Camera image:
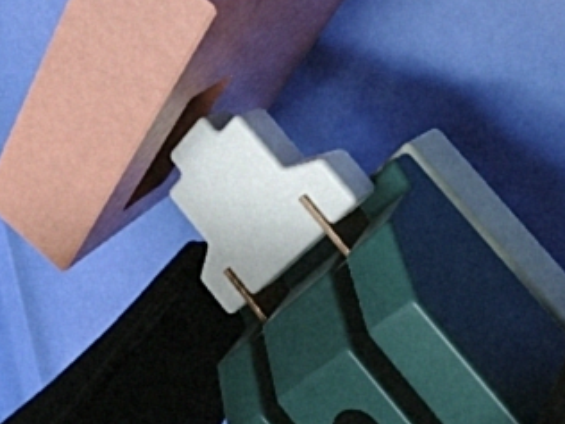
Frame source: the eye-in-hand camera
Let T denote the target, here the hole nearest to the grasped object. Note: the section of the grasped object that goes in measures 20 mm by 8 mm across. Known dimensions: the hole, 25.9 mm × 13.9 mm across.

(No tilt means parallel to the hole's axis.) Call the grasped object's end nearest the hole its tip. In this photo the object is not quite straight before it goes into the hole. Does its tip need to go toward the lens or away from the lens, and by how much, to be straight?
Toward the lens, 3°
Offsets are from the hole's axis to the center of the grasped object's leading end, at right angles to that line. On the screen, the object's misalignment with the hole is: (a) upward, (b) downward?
(a) upward
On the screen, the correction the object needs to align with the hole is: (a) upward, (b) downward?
(b) downward
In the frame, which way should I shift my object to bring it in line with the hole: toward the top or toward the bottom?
bottom
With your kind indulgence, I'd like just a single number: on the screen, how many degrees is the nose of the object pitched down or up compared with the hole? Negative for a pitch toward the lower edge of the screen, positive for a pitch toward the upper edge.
+9°
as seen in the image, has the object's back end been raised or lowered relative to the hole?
it's been lowered.
